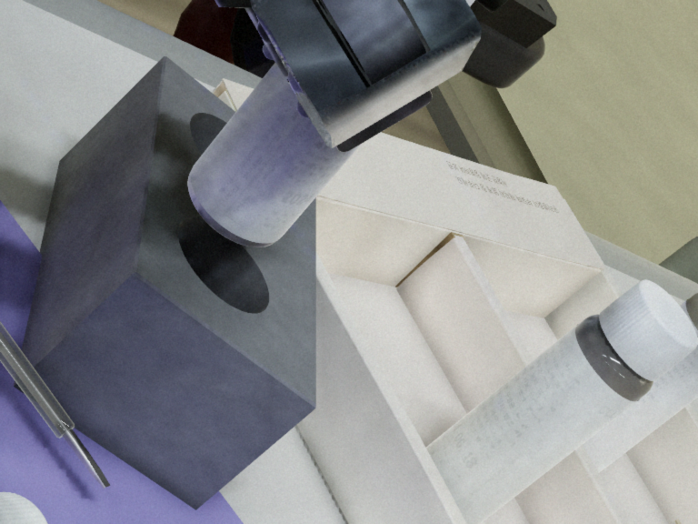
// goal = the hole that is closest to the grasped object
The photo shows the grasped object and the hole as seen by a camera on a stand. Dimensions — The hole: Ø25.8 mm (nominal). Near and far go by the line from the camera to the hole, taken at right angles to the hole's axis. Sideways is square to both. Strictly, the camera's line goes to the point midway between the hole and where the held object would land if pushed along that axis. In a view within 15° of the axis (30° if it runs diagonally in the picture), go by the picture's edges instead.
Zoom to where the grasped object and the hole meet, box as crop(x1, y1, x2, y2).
crop(70, 50, 360, 340)
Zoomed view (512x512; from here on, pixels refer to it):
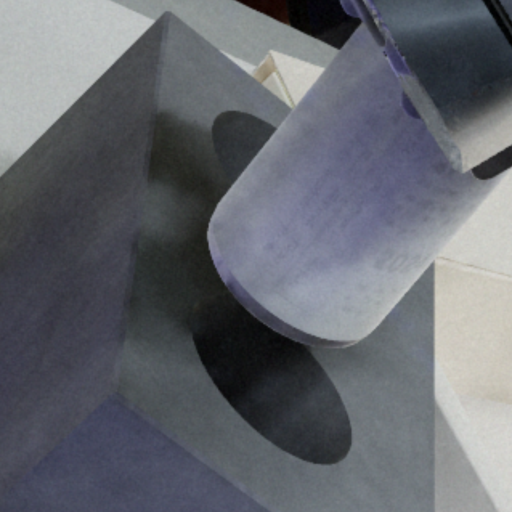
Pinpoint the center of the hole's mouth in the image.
[272, 378]
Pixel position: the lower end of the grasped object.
[285, 279]
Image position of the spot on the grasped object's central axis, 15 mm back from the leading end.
[353, 197]
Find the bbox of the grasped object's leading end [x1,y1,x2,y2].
[202, 206, 366, 354]
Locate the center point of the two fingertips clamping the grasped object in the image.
[501, 28]
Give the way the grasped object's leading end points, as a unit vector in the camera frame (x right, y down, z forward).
[-0.57, 0.63, 0.53]
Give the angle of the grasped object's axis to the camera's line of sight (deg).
56.9
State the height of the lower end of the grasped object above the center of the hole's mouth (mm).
9.1
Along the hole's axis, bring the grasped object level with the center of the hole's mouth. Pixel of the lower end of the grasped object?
[235, 326]
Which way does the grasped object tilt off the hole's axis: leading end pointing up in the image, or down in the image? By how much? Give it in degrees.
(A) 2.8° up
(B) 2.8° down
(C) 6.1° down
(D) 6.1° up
C
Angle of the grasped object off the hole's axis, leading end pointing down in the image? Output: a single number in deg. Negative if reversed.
6.1
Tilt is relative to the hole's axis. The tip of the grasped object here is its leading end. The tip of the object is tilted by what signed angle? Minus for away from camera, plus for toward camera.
-8.6°
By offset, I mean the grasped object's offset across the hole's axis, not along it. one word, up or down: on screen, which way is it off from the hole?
up
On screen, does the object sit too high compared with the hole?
Yes
